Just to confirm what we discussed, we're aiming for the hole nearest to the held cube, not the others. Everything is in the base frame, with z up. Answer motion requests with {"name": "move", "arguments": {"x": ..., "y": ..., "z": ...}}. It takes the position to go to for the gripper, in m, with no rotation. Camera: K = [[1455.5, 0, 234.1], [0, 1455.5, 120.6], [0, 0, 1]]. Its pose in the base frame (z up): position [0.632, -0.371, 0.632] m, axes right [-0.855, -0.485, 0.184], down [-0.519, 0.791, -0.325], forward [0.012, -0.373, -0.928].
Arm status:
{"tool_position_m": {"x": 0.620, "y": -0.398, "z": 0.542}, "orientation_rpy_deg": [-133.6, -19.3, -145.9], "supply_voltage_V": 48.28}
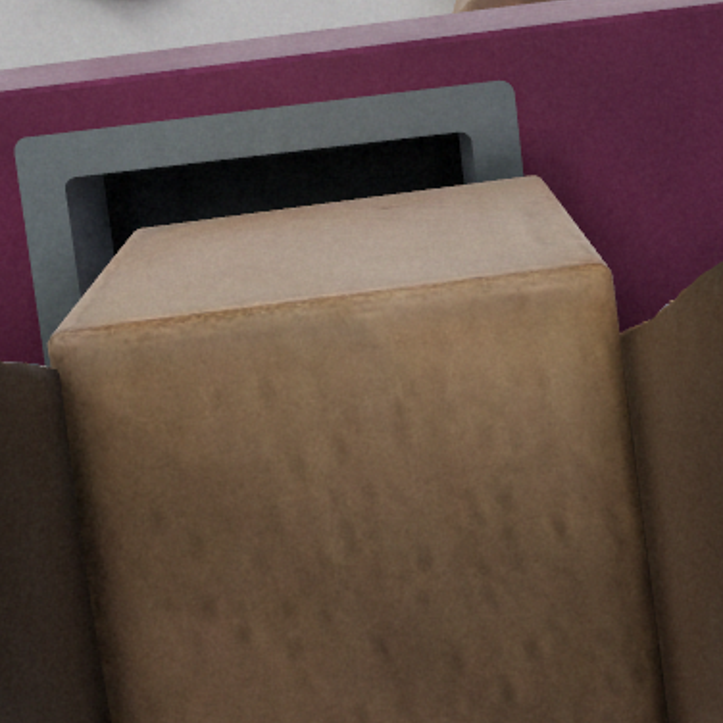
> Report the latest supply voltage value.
48.28 V

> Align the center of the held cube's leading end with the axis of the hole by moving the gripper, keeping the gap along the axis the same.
{"name": "move", "arguments": {"x": 0.626, "y": -0.397, "z": 0.541}}

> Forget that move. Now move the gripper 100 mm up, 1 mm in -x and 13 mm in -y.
{"name": "move", "arguments": {"x": 0.619, "y": -0.411, "z": 0.642}}
